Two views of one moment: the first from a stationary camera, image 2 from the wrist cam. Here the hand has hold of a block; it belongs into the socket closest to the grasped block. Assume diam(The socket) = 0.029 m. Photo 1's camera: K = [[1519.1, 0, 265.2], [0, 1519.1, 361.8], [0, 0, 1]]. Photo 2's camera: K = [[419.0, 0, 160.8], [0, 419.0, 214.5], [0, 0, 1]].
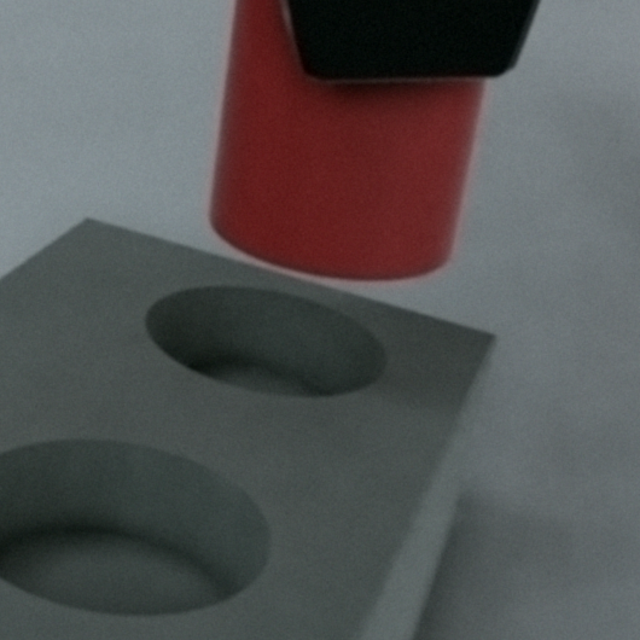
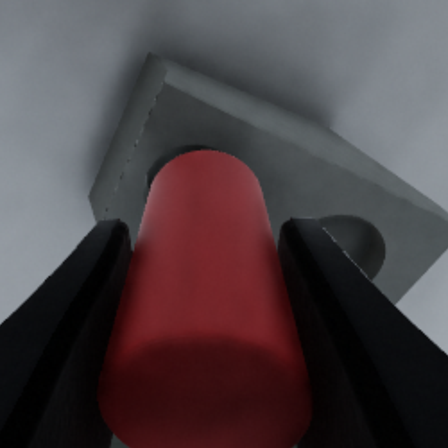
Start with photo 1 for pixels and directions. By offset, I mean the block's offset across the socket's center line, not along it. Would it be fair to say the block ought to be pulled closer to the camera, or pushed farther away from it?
pushed

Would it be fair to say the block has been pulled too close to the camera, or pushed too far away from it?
pulled

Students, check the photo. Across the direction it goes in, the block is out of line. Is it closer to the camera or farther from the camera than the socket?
Closer

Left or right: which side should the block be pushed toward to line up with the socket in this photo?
left

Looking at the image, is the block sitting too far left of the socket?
No

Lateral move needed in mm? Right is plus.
-4.8 mm

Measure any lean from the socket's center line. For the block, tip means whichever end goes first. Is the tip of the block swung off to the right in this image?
Yes.
